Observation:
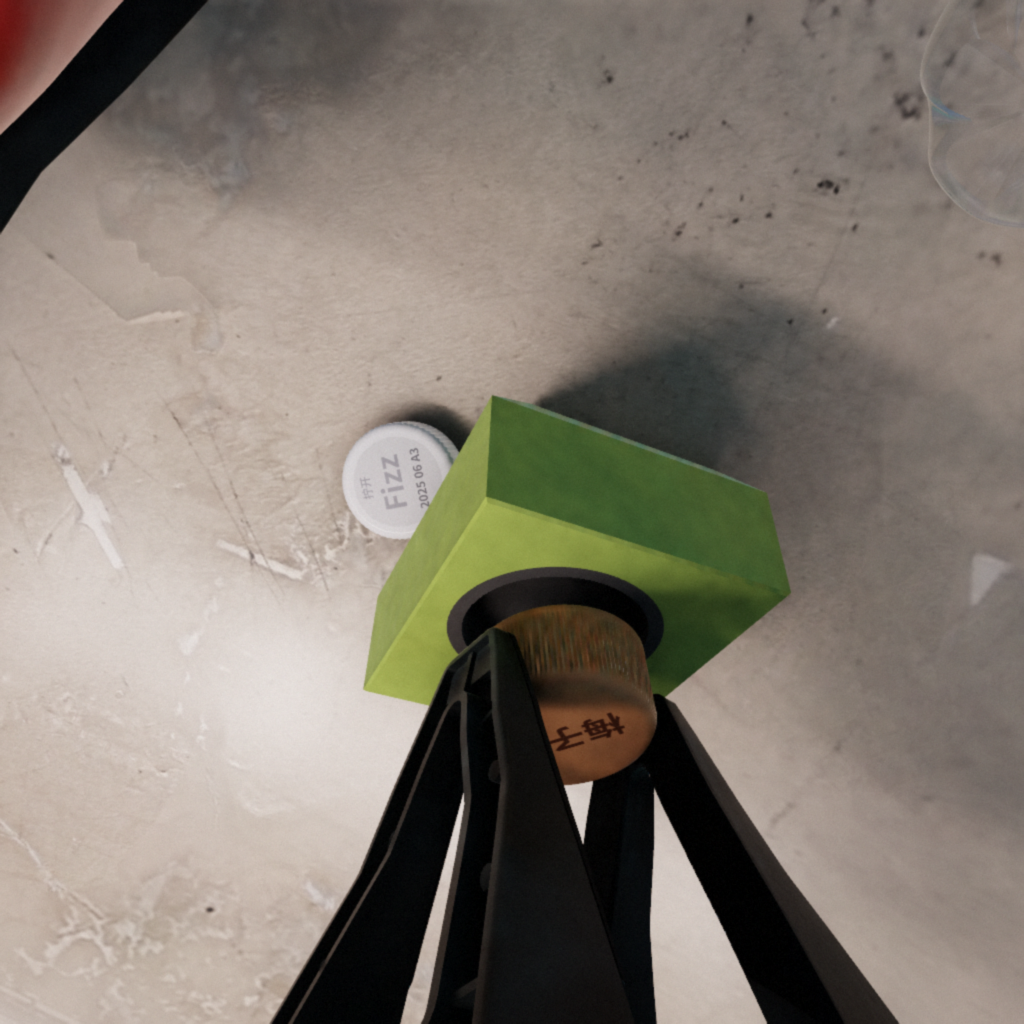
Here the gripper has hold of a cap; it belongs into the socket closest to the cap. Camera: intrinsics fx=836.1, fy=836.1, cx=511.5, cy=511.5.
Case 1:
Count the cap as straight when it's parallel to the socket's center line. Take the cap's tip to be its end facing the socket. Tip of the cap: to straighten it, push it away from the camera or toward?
Toward
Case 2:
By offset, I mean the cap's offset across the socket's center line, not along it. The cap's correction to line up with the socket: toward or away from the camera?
Toward
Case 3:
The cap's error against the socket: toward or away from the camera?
Away
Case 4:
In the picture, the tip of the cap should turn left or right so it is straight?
right
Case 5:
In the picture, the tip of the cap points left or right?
left
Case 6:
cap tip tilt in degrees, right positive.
-4.5
